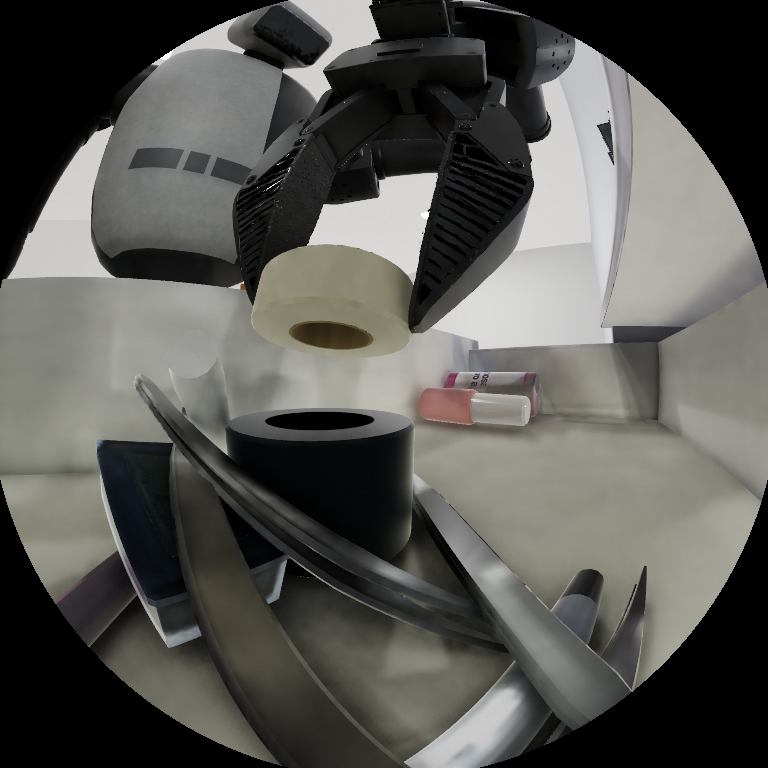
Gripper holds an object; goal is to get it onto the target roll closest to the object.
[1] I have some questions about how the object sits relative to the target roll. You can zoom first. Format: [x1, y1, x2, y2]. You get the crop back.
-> [50, 130, 480, 560]
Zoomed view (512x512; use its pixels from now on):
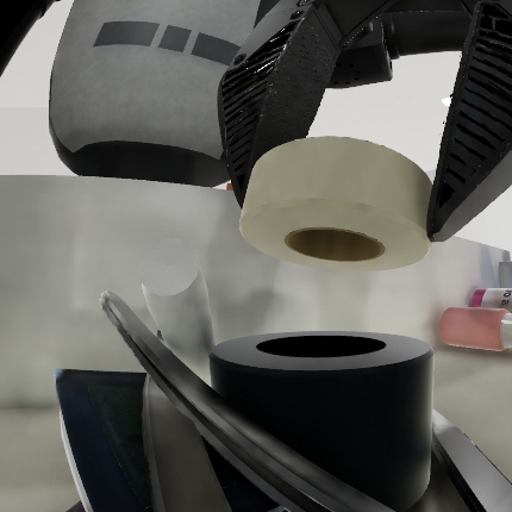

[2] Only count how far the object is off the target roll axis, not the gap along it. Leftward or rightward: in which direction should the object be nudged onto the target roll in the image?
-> Leftward

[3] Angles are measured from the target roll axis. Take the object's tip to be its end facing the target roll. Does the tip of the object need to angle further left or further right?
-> Further right

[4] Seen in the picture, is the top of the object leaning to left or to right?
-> right

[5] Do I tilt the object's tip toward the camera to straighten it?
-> No.

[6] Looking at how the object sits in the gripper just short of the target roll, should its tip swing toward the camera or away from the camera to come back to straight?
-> Its tip should swing 10.6° away from the camera.

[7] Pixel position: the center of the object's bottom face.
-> (334, 247)

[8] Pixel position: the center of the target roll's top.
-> (320, 344)

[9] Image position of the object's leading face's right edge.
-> (427, 258)

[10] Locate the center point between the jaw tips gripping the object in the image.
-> (327, 234)

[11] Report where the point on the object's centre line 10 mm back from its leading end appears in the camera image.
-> (339, 210)

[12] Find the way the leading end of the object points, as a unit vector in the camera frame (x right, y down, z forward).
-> [-0.06, 0.98, -0.17]

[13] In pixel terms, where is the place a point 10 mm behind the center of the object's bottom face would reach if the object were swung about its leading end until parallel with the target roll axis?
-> (335, 207)

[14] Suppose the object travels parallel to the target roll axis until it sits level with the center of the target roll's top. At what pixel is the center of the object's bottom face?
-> (334, 343)
